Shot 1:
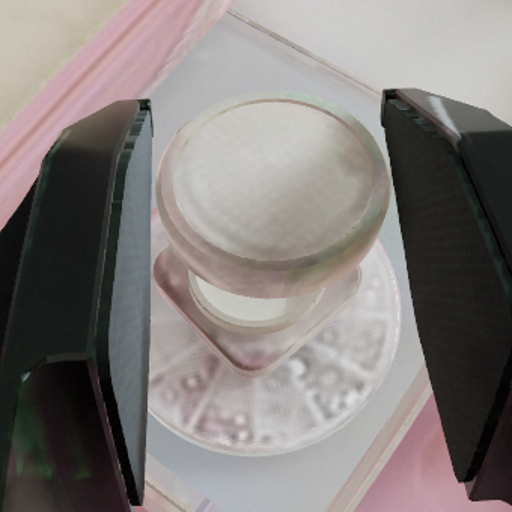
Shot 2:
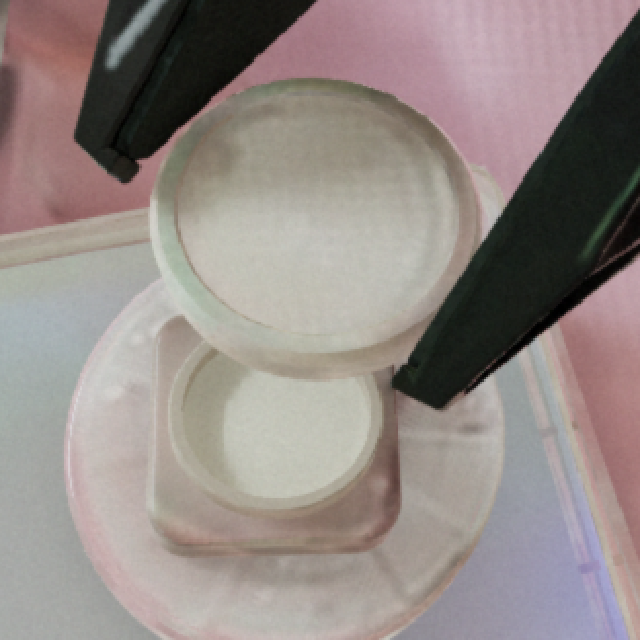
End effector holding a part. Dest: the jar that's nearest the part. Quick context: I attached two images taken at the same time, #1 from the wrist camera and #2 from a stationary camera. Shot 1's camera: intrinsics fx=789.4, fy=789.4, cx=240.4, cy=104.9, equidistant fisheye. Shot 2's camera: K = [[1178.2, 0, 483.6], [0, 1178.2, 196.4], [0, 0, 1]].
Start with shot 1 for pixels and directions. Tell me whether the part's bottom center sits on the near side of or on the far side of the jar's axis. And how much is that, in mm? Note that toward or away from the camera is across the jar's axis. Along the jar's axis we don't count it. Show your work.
Shot 1: bottom at (273, 201), jar at (258, 262)
Shot 2: bottom at (319, 235), jar at (276, 409)
Let g be the gap along the axis, d the offset away from shot 1's camera, and s the offset to the right in shot 1
s ≈ 1.5 mm
In shot 1 it looks 8.5 mm out along the axis: 0.39 g + 0.92 d - 0.01 s = 8.5
In shot 2 it looks 17.1 mm out along the axis: 0.33 g - 0.67 d + 0.66 s = 17.1
Solving: g = 36.3 mm, d = -6.1 mm
=> near side, 6.1 mm

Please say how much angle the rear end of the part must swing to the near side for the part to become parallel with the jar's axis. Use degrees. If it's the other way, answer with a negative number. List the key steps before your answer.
If it were straight, the part would be seen about 27° from end-on
It's seen about 32° from end-on
Its rear end leans 32 - 27 = 5° to the far side, so its bottom points to the near side
=> 5
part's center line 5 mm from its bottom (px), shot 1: (274, 180)
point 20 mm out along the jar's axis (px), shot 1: (261, 213)
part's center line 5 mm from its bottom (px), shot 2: (318, 213)
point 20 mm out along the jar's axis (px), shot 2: (280, 346)
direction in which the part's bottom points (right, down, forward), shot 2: [-0.11, 0.43, 0.89]
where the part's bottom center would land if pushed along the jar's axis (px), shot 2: (304, 370)
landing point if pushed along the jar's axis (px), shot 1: (263, 293)

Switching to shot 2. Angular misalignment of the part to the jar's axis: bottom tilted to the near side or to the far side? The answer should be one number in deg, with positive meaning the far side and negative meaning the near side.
4
